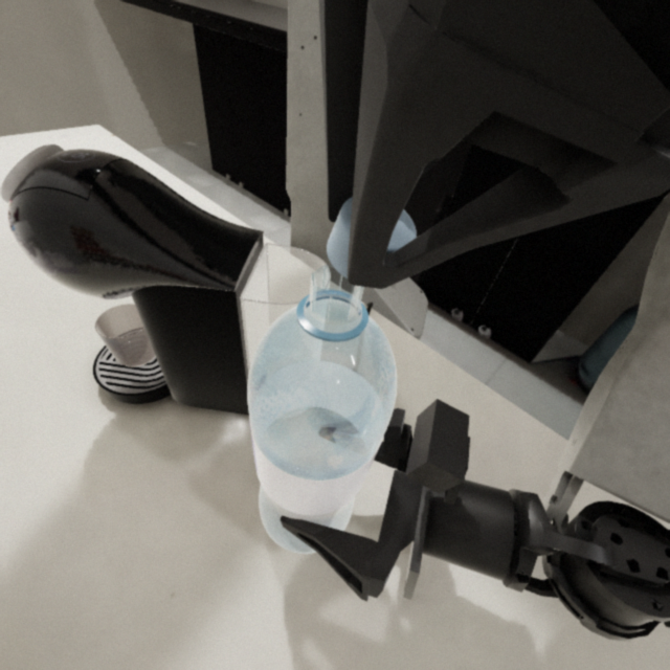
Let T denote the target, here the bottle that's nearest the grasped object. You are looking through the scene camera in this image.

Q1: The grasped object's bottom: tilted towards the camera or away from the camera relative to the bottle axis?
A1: Away
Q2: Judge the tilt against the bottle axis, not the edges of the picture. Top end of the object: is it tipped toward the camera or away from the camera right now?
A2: toward
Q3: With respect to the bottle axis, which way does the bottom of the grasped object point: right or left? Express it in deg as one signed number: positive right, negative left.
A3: -11
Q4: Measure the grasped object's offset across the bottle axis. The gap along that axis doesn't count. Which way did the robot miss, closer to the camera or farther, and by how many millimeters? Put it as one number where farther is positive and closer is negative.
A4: -3 mm
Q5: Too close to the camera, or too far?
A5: Too close.
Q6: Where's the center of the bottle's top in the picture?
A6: [337, 279]
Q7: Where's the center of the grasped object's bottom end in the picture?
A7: [362, 255]
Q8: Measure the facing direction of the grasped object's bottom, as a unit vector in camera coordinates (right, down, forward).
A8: [-0.27, 0.48, 0.83]
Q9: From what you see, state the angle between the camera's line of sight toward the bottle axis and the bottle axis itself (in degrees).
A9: 53°
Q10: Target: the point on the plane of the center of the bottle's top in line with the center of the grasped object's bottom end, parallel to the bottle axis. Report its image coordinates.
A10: [356, 287]
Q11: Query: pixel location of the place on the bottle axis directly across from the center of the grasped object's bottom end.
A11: [342, 247]
